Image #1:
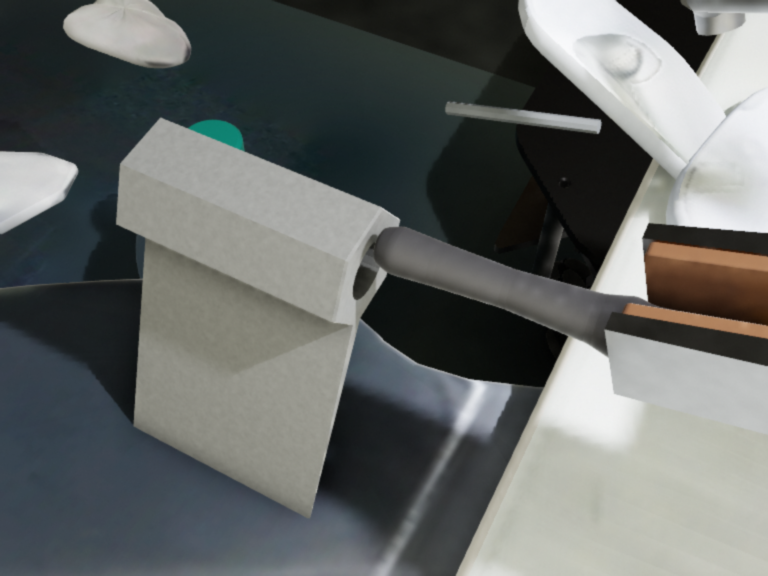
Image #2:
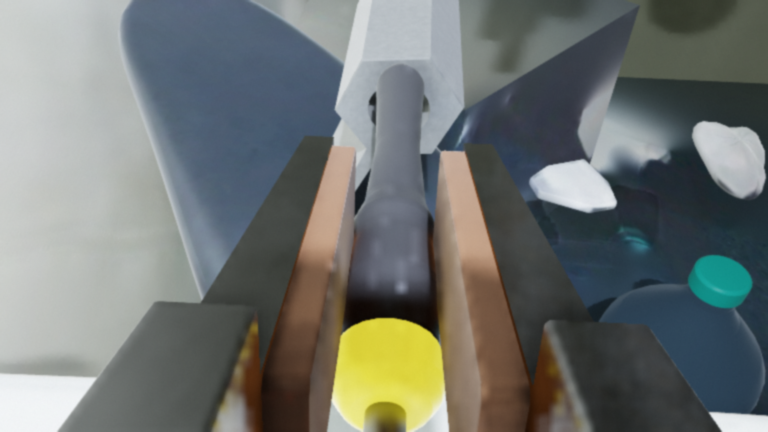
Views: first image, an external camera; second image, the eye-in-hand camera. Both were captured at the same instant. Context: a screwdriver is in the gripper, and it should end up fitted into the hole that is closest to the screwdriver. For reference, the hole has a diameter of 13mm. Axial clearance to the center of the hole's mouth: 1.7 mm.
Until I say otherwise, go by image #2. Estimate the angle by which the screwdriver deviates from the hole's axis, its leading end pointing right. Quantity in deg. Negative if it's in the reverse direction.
-1

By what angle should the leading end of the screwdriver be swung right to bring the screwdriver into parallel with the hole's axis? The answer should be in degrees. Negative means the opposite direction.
1
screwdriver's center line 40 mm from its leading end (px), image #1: [581, 313]
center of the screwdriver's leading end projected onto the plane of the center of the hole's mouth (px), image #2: [401, 72]
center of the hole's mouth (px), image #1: [368, 269]
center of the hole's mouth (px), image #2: [398, 110]
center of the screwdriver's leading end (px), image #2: [400, 77]

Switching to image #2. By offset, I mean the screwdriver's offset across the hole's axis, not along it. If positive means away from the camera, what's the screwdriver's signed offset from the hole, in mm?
-8.9 mm

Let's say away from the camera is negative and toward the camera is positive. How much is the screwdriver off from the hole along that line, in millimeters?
+8.9 mm
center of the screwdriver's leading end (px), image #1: [376, 243]
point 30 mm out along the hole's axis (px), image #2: [391, 205]
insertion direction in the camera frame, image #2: [0.06, -0.68, 0.73]
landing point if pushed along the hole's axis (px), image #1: [369, 240]

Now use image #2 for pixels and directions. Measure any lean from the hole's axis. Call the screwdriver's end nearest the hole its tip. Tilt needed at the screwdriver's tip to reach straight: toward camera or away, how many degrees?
Toward, 4°
